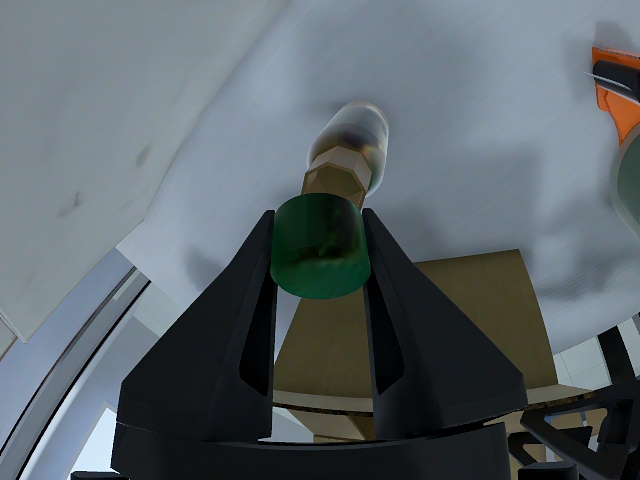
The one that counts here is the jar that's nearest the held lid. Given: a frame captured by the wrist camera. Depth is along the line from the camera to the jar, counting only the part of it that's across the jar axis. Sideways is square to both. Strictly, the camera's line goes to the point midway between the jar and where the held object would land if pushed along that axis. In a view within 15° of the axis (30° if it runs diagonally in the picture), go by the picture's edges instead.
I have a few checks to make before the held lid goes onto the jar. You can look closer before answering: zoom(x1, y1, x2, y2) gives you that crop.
zoom(200, 100, 400, 300)
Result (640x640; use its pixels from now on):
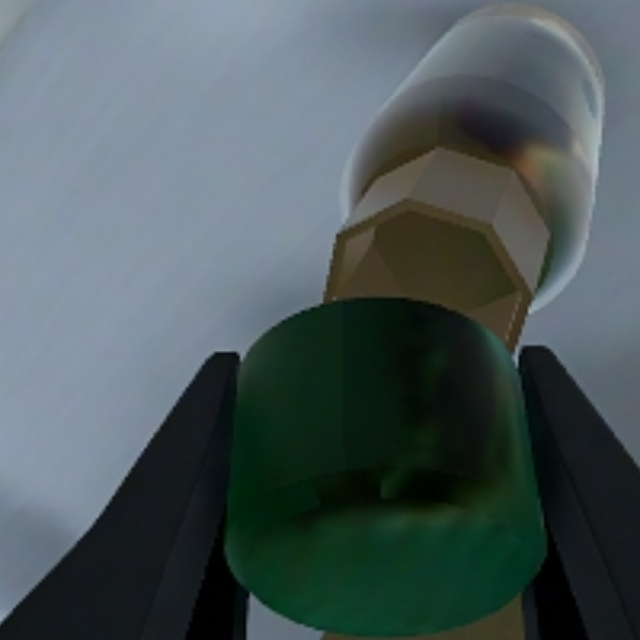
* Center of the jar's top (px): (424,301)
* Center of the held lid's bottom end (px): (378,396)
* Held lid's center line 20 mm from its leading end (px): (382,551)
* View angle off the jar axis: 31 degrees
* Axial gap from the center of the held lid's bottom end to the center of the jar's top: 15.9 mm
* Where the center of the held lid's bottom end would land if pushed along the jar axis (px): (411,326)

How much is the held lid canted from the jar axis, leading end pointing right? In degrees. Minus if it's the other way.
-20

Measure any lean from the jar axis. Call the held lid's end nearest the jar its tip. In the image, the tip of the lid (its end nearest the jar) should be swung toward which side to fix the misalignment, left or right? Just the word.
right

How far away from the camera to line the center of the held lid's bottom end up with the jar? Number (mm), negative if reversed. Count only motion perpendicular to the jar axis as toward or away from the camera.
-4.2

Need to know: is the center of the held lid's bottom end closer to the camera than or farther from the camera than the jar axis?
Farther

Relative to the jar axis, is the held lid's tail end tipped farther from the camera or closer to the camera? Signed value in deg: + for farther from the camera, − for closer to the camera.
9

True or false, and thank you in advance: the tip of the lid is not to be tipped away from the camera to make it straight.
False
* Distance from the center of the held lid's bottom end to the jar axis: 4.2 mm
